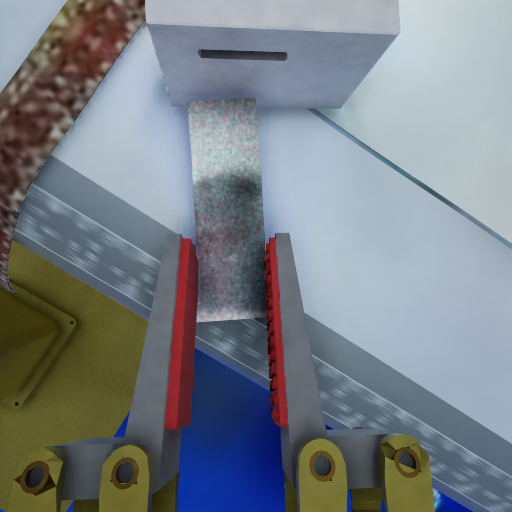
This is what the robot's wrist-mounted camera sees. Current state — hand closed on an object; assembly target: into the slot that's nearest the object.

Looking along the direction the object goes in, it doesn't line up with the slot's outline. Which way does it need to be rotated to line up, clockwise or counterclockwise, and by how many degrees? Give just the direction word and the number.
clockwise 6
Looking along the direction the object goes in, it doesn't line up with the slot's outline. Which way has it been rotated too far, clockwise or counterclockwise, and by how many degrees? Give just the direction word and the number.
counterclockwise 6
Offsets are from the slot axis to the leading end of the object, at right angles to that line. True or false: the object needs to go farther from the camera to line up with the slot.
False
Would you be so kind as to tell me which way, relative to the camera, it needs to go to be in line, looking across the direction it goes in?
Toward the camera
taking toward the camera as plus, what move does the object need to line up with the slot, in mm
+21.0 mm
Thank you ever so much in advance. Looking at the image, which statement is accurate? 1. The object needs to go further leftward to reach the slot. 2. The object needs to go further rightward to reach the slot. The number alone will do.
2
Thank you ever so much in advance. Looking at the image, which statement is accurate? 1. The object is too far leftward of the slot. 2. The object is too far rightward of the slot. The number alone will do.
1
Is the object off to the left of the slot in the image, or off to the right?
It's off to the left.
